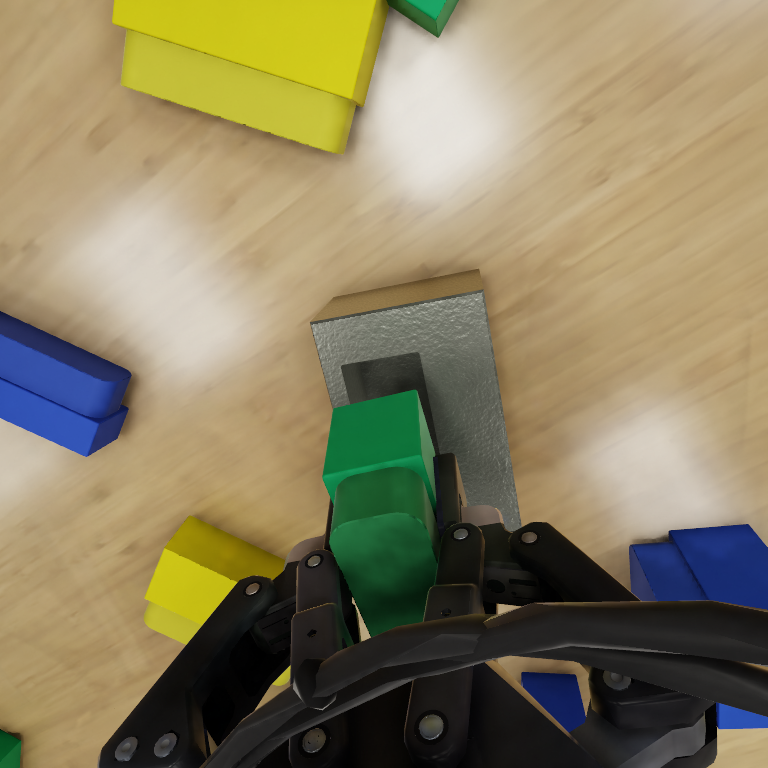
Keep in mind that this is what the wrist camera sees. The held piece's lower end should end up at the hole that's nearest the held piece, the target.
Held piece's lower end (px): [396, 466]
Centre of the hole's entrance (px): [395, 430]
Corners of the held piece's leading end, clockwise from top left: [331, 408], [416, 388], [454, 518], [379, 532]
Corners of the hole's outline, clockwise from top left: [340, 365], [419, 351], [447, 492], [374, 501]
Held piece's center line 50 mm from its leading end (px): [397, 568]
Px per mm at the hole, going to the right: 2.4
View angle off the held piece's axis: 39°
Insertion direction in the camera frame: [0.12, -0.35, 0.93]
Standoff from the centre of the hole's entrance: 24 mm
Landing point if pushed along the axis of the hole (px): [402, 438]

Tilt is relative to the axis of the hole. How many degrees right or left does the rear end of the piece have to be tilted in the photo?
8° left.

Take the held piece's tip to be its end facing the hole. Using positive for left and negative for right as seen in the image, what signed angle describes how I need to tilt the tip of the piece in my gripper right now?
-8°

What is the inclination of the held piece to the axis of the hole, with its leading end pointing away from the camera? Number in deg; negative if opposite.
-9

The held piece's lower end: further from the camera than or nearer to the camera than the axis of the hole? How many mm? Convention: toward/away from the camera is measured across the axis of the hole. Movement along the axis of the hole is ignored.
Further, 3 mm

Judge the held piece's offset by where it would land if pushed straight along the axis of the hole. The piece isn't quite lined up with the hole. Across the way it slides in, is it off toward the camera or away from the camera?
away

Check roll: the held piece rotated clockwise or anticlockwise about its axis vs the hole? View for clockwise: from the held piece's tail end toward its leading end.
Anticlockwise
